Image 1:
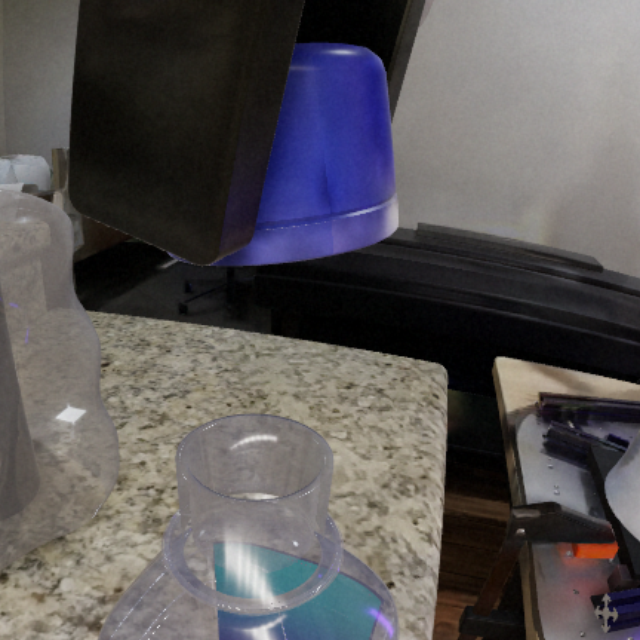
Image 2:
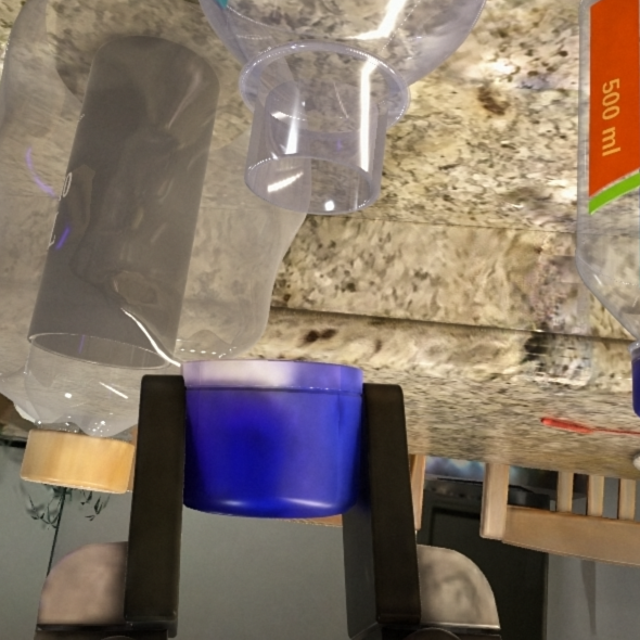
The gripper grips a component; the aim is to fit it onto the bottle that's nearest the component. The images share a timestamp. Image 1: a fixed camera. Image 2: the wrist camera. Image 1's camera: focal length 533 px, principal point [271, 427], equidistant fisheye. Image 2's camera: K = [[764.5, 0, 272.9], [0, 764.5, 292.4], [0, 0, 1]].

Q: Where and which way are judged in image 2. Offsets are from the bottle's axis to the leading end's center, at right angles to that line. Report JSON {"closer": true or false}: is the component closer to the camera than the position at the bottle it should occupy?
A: {"closer": true}

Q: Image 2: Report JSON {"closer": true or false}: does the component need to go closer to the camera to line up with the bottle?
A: {"closer": false}

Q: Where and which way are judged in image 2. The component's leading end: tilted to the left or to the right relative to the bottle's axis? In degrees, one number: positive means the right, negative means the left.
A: -5.7

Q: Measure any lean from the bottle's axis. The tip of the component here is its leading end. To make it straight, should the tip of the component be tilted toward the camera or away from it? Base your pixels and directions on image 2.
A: The tip should be tilted 7.3° away from the camera.

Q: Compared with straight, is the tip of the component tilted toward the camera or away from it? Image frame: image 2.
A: The tip is tilted 7.3° toward the camera.

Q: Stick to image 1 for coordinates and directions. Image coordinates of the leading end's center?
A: [281, 230]

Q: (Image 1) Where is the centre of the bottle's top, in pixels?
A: [254, 454]

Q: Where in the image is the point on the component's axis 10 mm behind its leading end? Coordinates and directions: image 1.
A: [272, 156]

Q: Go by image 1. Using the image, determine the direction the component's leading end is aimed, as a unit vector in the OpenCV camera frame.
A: [0.12, 0.81, 0.57]

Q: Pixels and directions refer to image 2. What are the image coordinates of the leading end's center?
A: [271, 367]

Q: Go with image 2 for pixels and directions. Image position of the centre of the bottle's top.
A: [311, 186]

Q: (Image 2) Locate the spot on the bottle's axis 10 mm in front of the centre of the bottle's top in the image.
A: [305, 236]

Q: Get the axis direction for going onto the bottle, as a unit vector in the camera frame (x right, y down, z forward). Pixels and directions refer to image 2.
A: [0.13, -0.95, 0.30]

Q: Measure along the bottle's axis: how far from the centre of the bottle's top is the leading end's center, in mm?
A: 35.0 mm

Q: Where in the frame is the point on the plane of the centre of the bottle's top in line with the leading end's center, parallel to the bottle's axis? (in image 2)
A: [296, 180]

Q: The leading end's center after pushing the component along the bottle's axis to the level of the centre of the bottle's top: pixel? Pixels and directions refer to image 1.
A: [271, 448]

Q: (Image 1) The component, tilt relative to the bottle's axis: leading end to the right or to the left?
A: right

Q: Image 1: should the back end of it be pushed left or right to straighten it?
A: right
